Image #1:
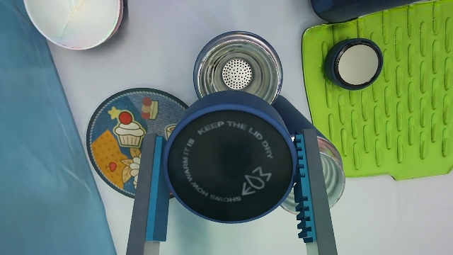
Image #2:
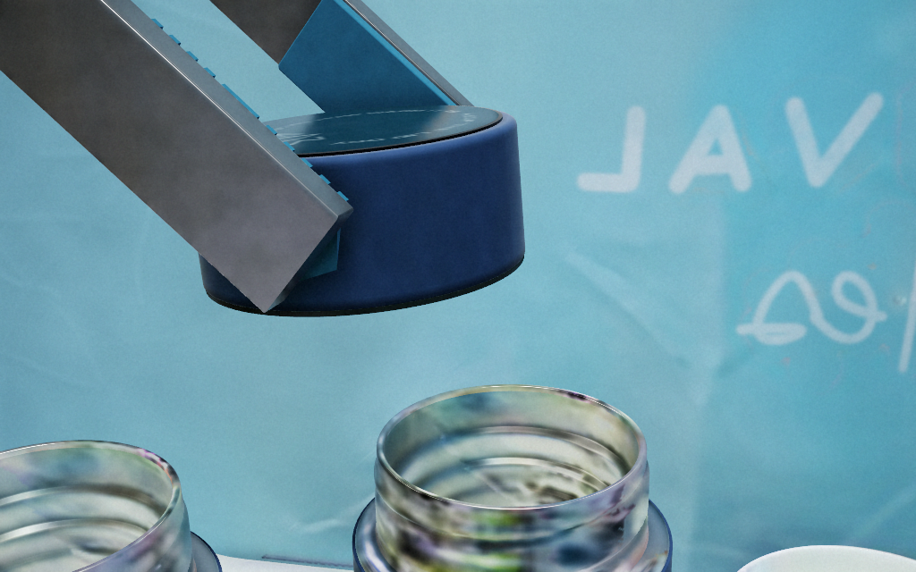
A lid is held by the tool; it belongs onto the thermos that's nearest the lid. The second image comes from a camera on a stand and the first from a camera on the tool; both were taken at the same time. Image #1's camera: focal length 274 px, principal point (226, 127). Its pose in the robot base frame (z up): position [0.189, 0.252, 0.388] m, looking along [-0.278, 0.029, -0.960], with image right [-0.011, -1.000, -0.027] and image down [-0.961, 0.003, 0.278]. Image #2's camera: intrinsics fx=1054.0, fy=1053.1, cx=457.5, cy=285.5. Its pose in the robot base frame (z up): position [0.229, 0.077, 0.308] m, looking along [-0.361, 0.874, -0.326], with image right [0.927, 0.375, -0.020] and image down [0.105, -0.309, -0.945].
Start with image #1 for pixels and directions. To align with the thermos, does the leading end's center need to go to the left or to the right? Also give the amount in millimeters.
4.0 mm right
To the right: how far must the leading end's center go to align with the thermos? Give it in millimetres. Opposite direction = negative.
+4.0
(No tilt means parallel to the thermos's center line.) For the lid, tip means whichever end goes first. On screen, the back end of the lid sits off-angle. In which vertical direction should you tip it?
Up
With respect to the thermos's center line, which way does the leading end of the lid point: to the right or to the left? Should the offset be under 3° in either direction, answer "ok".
ok
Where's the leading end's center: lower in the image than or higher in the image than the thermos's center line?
Lower
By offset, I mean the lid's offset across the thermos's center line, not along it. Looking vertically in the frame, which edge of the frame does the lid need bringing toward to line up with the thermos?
The top edge
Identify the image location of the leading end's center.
(231, 145)
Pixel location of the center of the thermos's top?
(238, 81)
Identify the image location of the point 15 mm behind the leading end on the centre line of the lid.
(230, 157)
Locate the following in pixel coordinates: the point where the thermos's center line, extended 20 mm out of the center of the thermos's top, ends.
(238, 85)
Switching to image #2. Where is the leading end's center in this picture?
(366, 266)
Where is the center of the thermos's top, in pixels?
(510, 438)
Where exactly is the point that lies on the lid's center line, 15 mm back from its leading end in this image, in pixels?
(357, 192)
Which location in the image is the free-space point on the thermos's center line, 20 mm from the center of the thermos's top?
(510, 342)
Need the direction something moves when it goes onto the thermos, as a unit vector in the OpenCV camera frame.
[0.02, 0.95, 0.33]
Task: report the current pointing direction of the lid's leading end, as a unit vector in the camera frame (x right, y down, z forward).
[0.08, 0.96, 0.28]
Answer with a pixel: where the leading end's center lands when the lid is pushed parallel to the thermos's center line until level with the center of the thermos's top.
(373, 405)
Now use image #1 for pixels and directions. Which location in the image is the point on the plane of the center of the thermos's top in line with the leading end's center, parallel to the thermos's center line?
(231, 130)
